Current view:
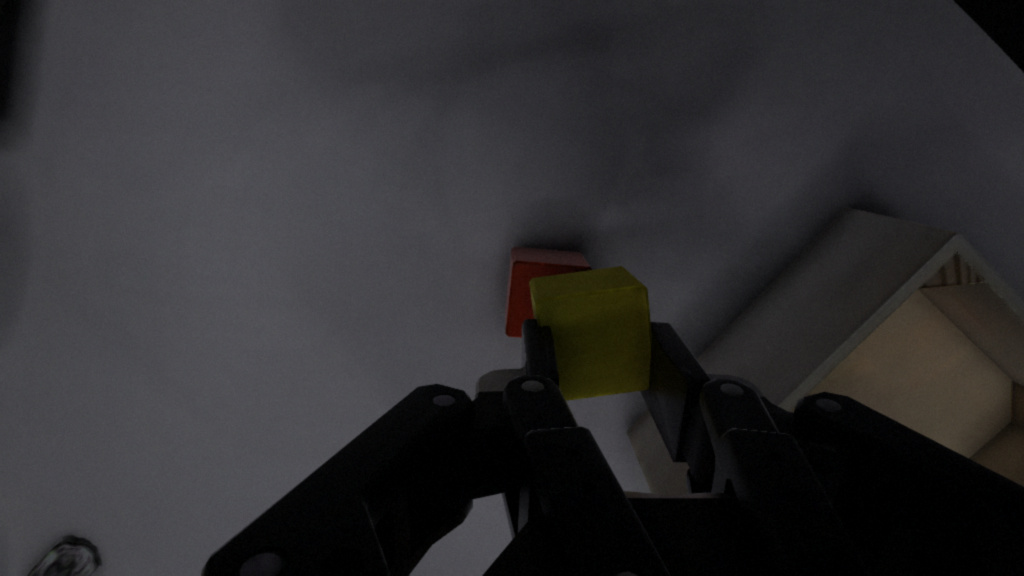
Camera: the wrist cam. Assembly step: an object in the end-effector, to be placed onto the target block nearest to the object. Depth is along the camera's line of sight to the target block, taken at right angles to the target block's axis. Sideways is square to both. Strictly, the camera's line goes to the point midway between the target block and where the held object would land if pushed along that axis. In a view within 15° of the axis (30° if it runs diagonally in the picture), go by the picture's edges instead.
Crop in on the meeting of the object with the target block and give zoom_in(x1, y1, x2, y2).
zoom_in(460, 180, 660, 380)
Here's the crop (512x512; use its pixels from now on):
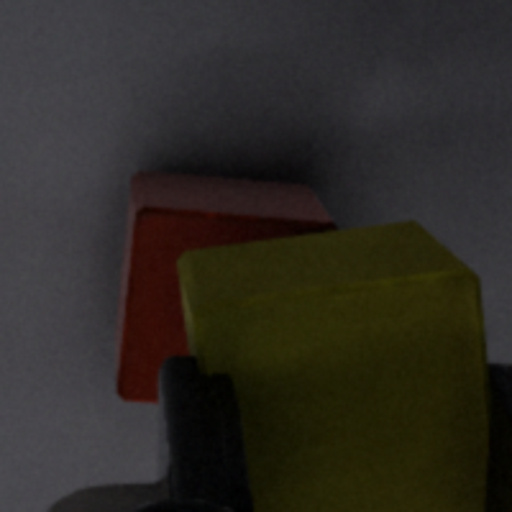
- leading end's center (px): [312, 352]
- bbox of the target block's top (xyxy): [115, 205, 342, 419]
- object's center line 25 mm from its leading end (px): [346, 416]
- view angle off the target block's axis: 17°
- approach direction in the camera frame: [-0.02, -0.25, 0.97]
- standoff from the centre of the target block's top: 31.2 mm
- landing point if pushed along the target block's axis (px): [283, 286]

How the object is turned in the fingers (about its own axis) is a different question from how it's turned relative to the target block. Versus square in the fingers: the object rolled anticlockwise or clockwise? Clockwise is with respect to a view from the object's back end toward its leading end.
anticlockwise

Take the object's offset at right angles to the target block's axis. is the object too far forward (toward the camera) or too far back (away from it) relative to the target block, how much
too far forward, 1.1 mm

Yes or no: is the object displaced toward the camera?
Yes

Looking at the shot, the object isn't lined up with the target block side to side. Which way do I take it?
Left

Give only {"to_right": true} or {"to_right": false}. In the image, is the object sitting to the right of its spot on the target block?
{"to_right": true}

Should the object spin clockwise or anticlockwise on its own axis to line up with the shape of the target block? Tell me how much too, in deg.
clockwise, 13°

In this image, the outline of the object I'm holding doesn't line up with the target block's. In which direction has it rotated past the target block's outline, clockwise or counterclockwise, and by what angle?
Counterclockwise, 13°.

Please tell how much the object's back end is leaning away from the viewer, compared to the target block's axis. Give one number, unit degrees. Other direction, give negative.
-1
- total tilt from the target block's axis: 2°
